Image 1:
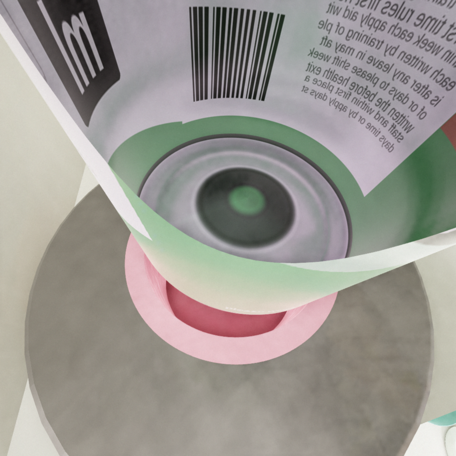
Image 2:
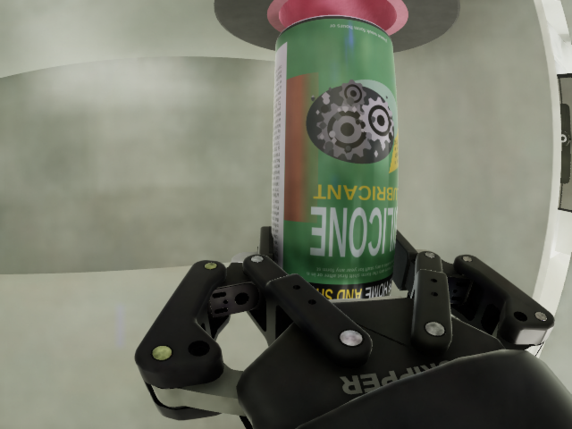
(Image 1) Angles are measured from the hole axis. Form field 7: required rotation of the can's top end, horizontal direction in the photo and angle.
Left, 4°
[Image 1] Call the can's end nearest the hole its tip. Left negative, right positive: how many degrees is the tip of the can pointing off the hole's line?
-4°
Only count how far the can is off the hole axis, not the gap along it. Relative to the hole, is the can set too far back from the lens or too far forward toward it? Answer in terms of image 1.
Too far back from the lens, 2 mm.
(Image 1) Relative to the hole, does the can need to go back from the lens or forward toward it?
Forward toward the lens, 2 mm.
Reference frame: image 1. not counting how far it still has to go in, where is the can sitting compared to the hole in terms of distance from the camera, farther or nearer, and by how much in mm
farther, 2 mm
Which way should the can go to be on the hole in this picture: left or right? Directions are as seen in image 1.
left
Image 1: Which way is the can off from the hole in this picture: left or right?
right
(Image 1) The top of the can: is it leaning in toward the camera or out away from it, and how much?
In toward the camera, 3 degrees
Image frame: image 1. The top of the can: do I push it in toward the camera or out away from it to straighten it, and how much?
Out away from the camera, 3 degrees
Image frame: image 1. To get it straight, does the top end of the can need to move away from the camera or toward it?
Away
